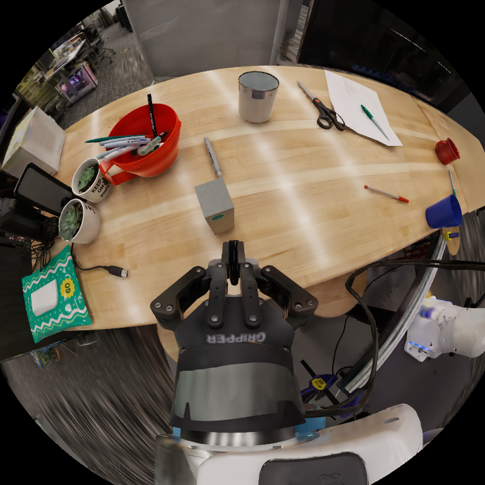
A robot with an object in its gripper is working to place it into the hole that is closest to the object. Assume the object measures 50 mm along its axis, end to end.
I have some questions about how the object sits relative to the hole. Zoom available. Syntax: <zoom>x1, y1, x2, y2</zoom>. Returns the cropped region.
<zoom>170, 170, 280, 280</zoom>
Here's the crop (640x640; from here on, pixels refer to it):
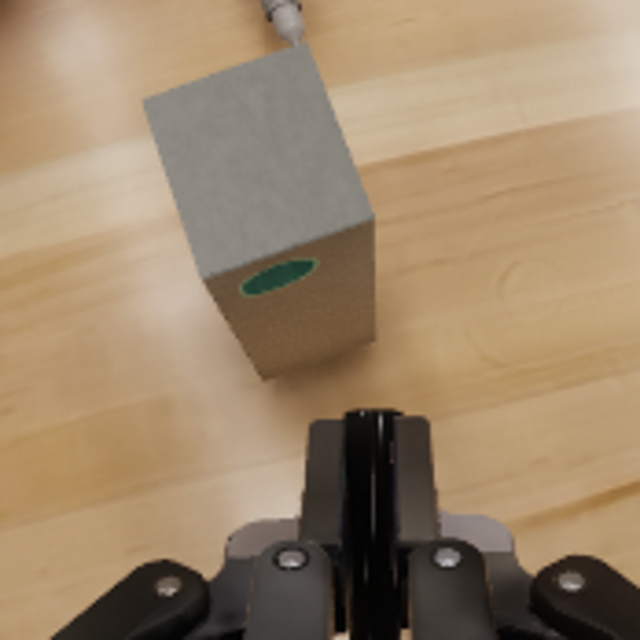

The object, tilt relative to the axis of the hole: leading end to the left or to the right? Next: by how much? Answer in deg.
right, 19.7°

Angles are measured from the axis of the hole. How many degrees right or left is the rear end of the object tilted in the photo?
19.7° left.

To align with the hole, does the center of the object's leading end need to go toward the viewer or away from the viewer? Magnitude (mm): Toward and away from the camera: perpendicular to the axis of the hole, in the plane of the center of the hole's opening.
Hard to tell from this view: probably between 10.0 mm toward and 1.0 mm away. A closer look or another angle would help.
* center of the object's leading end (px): (372, 412)
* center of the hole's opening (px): (277, 277)
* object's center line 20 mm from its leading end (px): (373, 516)
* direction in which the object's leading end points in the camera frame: [-0.02, -0.99, 0.10]
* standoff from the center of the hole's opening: 31.5 mm
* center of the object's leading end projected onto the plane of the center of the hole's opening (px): (317, 264)
